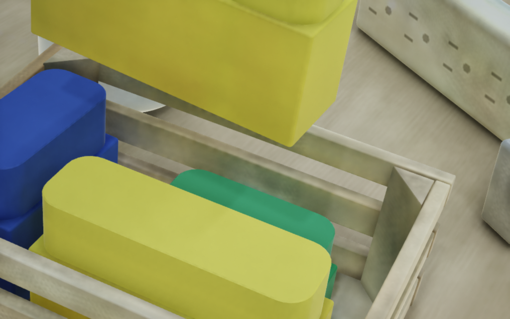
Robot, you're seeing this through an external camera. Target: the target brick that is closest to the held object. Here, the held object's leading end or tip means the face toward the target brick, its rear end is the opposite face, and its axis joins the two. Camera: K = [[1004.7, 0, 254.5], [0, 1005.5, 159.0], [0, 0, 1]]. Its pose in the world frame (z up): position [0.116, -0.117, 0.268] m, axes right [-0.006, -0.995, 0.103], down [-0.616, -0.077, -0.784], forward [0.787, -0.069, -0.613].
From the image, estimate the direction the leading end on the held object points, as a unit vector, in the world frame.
[0.00, 0.03, -1.00]
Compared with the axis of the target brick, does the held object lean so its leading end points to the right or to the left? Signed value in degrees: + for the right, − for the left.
-2
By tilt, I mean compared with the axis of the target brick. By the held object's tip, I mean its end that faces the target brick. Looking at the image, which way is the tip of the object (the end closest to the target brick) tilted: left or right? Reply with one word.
left
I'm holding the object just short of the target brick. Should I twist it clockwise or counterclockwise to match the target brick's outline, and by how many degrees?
Counterclockwise, 4 degrees.
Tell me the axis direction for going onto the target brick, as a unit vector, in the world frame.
[0.00, 0.00, -1.00]
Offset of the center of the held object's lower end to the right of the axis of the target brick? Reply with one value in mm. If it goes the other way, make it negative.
-25.9
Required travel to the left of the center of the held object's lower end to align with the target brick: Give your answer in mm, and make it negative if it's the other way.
-25.9
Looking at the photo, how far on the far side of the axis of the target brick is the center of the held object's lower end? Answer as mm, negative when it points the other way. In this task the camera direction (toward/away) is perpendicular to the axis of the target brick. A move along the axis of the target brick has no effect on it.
8.2
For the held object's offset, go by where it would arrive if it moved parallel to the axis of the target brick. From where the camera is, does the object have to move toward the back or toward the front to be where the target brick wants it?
front
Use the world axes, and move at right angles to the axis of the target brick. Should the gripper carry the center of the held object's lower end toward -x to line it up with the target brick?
Yes
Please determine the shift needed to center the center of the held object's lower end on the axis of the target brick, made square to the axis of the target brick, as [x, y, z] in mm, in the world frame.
[-9.1, -25.6, 0.0]
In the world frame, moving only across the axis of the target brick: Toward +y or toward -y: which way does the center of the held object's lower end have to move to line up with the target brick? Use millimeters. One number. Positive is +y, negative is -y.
-25.6
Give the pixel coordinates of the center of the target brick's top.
(246, 214)
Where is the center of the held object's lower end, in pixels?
(181, 65)
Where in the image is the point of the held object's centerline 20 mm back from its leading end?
(187, 10)
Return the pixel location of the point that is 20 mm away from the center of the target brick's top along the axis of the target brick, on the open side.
(252, 168)
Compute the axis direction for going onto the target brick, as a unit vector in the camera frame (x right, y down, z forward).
[-0.10, 0.78, 0.61]
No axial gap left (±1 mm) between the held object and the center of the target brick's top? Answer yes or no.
No
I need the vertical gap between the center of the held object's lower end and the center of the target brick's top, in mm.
51.6 mm
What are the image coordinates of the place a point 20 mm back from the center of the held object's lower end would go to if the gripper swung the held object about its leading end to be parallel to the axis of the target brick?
(185, 10)
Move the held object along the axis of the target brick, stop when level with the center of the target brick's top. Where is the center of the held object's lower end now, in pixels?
(172, 191)
